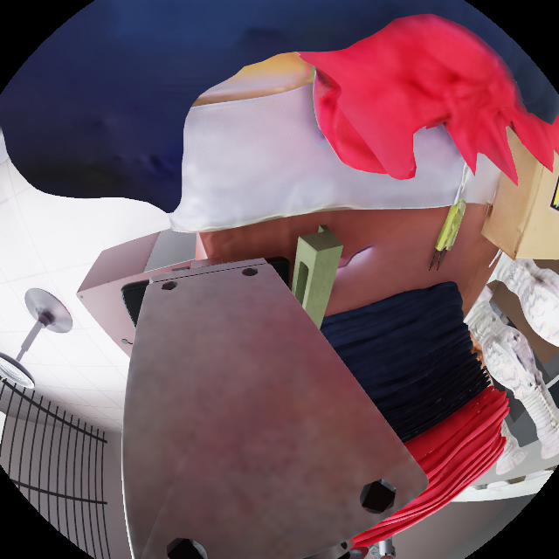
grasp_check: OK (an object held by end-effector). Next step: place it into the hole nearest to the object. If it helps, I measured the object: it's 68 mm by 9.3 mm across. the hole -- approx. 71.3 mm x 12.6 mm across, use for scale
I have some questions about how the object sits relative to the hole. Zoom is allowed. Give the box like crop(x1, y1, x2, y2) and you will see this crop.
crop(90, 180, 350, 440)
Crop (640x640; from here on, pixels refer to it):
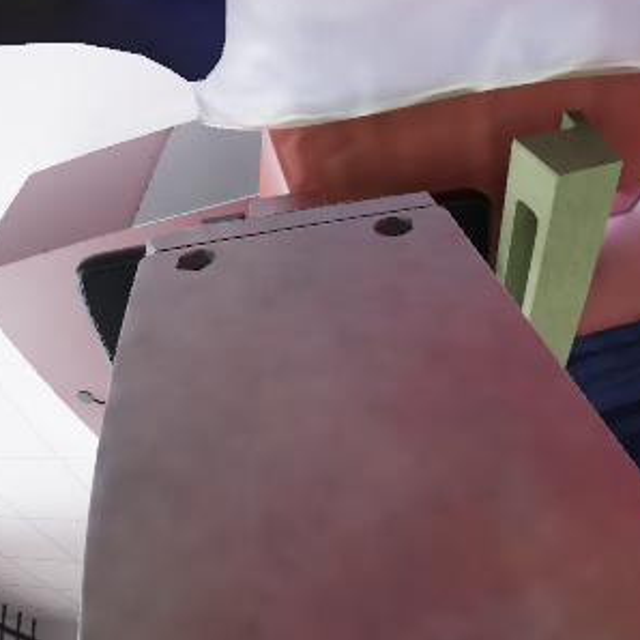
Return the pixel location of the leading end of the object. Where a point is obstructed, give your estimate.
(489, 271)
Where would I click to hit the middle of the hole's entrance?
(514, 289)
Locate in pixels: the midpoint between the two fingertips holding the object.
(303, 303)
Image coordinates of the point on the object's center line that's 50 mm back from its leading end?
(353, 299)
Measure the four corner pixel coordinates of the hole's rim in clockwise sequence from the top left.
(517, 196), (539, 217), (510, 365), (494, 343)
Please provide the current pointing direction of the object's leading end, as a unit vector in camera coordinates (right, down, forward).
[0.93, -0.18, 0.31]
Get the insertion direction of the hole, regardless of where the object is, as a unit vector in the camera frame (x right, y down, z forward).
[0.87, -0.26, 0.42]
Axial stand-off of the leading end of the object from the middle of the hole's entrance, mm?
3.6 mm
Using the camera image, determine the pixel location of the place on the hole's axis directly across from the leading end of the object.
(505, 292)
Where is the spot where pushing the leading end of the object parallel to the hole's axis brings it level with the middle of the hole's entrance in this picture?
(497, 268)
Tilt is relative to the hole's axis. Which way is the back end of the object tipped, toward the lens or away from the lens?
Away from the lens
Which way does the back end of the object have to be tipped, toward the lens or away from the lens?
Toward the lens
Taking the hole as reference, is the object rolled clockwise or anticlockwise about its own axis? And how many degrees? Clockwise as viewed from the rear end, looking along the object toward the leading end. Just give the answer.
Anticlockwise, 9°
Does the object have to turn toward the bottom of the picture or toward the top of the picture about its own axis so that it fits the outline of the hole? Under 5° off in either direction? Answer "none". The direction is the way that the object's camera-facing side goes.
Down
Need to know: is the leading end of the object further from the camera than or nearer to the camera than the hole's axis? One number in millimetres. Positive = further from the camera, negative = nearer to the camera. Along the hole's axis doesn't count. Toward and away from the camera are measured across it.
7.3
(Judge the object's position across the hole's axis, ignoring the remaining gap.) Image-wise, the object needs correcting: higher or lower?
Lower
